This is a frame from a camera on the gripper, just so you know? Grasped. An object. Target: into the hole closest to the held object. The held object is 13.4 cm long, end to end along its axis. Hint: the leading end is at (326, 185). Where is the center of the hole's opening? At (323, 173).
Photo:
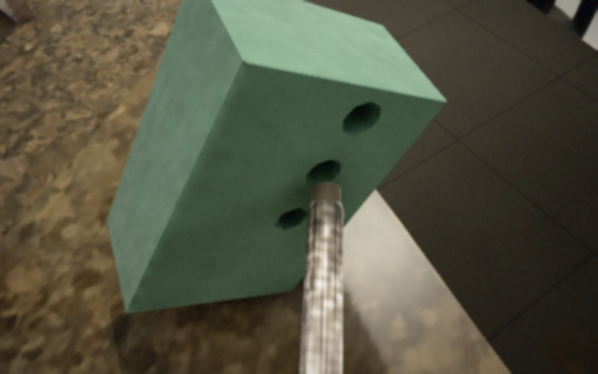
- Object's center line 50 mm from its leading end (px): (321, 370)
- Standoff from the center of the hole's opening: 2.9 mm
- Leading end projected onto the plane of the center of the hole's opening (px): (321, 177)

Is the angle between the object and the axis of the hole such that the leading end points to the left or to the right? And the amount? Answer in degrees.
Right, 28 deg

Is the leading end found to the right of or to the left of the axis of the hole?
Left

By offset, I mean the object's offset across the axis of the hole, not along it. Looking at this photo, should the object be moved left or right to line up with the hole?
It should be moved right.

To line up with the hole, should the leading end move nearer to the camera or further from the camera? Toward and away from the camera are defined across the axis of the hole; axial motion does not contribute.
Nearer

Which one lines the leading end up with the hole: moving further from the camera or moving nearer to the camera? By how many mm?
Nearer, 1.5 mm

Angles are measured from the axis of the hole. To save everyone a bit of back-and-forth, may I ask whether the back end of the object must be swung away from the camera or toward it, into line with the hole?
Toward

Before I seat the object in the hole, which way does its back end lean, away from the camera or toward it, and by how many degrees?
Away from the camera, by 7 degrees.
